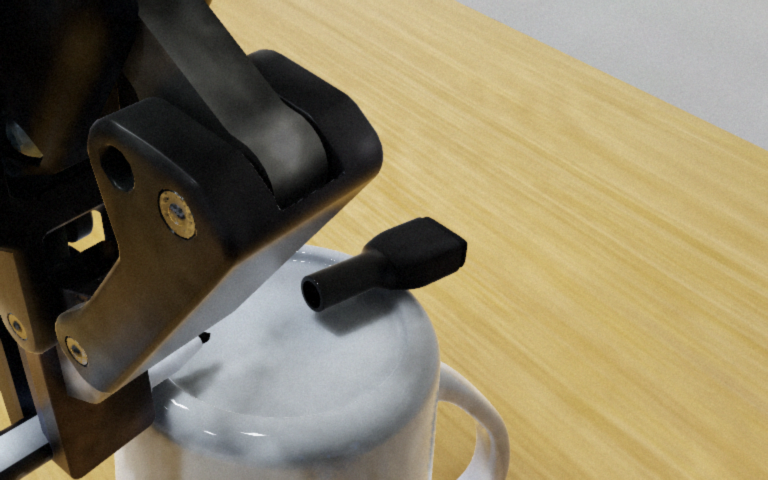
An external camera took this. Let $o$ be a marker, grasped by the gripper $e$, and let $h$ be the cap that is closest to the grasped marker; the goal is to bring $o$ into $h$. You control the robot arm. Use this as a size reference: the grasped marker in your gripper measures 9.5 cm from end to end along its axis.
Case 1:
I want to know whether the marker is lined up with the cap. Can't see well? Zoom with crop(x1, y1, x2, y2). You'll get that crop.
crop(110, 200, 360, 450)
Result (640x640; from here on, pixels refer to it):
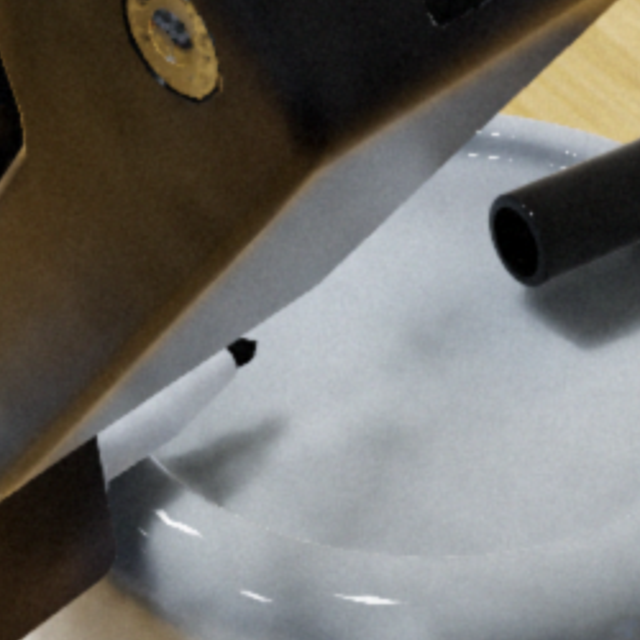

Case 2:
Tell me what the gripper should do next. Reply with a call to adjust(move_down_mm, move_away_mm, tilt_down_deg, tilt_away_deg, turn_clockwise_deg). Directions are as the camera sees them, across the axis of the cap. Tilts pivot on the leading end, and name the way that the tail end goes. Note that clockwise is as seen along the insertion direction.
adjust(0.9, -2.2, -7, 9, 0)

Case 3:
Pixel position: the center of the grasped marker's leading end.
x=257, y=341

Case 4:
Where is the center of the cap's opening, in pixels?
x=516, y=242

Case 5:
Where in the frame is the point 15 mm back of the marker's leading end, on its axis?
x=128, y=419

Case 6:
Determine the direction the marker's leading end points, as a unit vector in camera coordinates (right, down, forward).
[0.61, -0.38, 0.69]

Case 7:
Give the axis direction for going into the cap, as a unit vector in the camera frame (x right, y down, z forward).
[0.76, -0.31, 0.57]

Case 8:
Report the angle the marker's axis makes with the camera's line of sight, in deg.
59 deg

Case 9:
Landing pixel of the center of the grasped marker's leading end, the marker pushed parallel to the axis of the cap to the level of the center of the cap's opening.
x=502, y=238
